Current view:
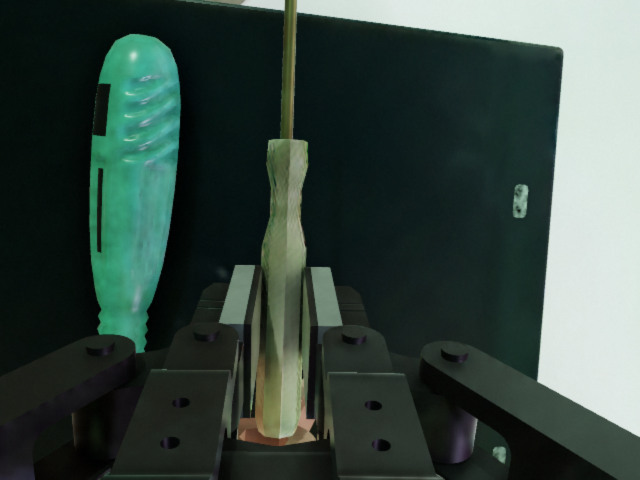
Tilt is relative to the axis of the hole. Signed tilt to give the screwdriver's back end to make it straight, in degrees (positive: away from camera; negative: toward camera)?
-2°
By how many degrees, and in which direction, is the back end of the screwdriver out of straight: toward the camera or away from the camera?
2°, away from the camera
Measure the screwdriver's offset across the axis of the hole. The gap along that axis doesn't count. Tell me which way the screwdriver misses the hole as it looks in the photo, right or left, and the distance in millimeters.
Right, 3.2 millimeters
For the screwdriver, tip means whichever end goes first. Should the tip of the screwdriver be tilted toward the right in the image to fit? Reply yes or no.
no
